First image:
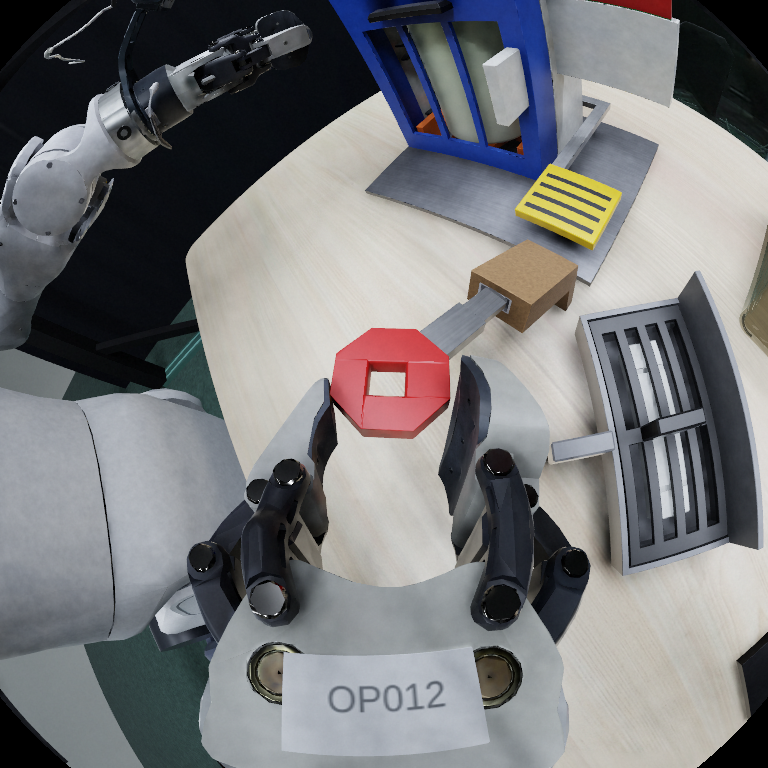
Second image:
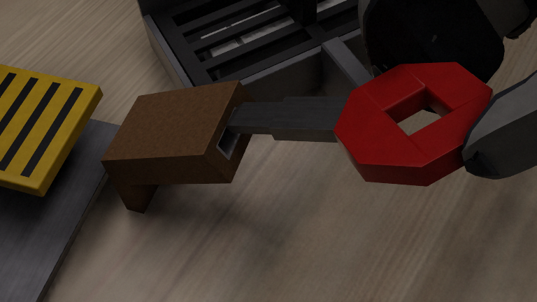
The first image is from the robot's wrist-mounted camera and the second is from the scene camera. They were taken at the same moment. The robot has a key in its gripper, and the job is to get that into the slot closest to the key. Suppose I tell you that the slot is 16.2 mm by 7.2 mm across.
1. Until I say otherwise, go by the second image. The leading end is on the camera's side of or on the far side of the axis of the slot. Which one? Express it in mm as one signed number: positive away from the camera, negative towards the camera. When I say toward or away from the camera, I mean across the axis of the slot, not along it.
-1.4
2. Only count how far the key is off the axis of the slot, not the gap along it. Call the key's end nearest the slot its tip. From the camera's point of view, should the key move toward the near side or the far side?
Toward the far side.
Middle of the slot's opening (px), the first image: (494, 297)
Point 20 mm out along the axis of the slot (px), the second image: (277, 129)
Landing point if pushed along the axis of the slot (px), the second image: (227, 117)
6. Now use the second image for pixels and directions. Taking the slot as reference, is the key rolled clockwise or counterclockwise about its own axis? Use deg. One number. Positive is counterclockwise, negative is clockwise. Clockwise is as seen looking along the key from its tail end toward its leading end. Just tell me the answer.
-7
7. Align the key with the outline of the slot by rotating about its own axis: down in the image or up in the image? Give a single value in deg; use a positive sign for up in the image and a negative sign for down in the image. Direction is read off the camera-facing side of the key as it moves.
-7
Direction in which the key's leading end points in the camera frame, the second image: [-0.84, -0.04, 0.54]
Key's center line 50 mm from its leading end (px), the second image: (365, 119)
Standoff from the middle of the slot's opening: 2.0 mm
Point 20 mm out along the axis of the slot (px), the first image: (467, 316)
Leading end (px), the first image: (499, 294)
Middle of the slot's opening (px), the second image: (232, 133)
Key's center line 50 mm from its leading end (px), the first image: (419, 357)
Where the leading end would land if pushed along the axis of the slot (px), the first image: (501, 293)
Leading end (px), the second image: (232, 117)
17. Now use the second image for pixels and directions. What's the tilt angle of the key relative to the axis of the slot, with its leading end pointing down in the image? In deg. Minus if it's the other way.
-6
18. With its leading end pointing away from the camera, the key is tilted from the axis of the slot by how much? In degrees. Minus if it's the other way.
-4
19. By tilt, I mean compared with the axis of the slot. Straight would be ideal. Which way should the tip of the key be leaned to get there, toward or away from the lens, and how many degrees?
Away from the lens, 4°
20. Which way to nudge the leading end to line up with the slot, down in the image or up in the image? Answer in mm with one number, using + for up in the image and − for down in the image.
-5.5
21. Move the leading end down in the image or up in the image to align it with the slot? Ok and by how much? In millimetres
Down, 5.5 mm
